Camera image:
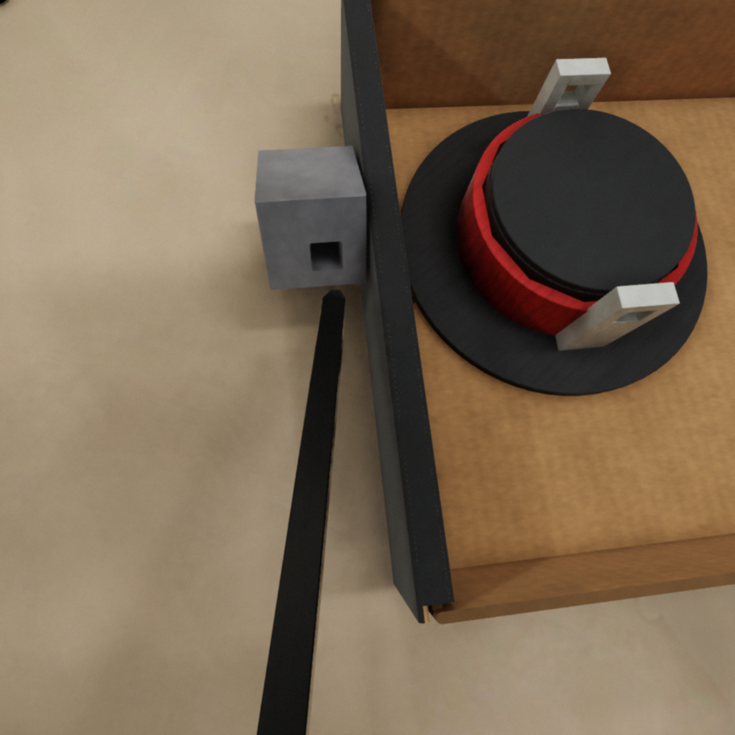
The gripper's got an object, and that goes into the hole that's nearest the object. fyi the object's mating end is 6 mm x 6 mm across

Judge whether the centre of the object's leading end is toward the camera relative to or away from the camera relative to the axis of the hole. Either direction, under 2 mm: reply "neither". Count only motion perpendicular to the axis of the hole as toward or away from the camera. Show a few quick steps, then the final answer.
Leading end at (335, 293), hole at (326, 256)
Gap along the axis ≈ 15.3 mm
Pushed straight in, it lands at (331, 263)
Its miss has a component of 7.3 px away from the camera
Scale that way ≈ 2.97 px/mm
Offset = 7.3 / 2.97 = 2.5 mm
Final answer: away

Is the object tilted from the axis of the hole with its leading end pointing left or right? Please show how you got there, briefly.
Leading end at (335, 293)
50 mm back along its center line: (318, 438)
If it were straight, that would be at (356, 441)
The difference has a component of 36.9 px left
At about 5.06 px/mm, that's 36.9 / 5.06 = 7.3 mm
Its rear end leans asin(7.3 / 50) = 8° that way, so its leading end points right
Final answer: right

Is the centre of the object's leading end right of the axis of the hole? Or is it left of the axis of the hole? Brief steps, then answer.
Leading end at (335, 293), hole at (326, 256)
Gap along the axis ≈ 15.3 mm
Pushed straight in, it lands at (331, 263)
Its miss has a component of 3.7 px right
Scale that way ≈ 3.42 px/mm
Offset = 3.7 / 3.42 = 1.1 mm
Final answer: right

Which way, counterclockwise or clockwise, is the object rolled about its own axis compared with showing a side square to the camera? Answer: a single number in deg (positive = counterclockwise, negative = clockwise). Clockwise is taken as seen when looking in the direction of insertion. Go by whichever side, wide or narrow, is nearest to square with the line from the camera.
6

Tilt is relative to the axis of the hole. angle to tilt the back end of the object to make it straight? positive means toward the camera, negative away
-2°
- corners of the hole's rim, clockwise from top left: (309, 243), (341, 241), (343, 268), (312, 271)
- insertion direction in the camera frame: [-0.13, -0.70, 0.71]
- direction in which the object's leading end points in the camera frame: [0.02, -0.68, 0.73]
